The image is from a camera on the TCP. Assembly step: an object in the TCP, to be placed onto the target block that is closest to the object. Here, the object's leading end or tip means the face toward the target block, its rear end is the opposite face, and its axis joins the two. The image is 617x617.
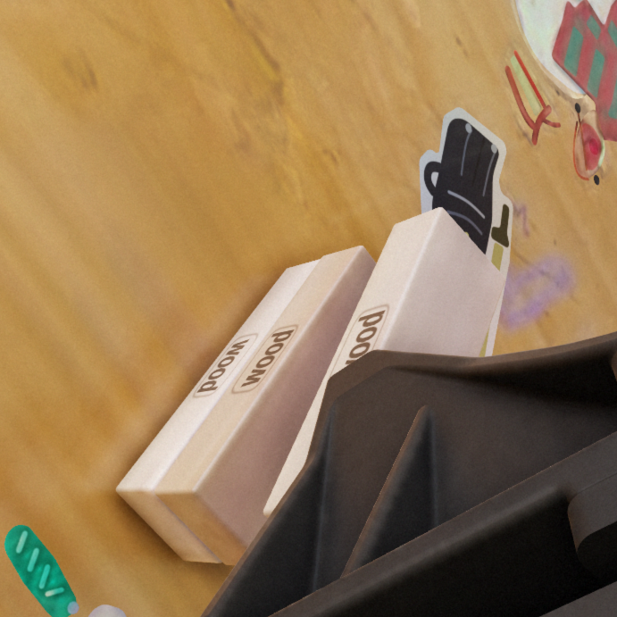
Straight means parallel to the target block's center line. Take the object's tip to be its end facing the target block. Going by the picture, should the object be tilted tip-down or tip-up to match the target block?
tip-up
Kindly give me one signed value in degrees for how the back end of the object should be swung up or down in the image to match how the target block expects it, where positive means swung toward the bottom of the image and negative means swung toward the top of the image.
+4°
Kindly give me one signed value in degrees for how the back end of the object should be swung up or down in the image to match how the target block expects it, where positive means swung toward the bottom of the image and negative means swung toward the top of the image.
+4°
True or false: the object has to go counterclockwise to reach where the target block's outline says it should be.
False.
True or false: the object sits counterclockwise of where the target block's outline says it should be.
True.
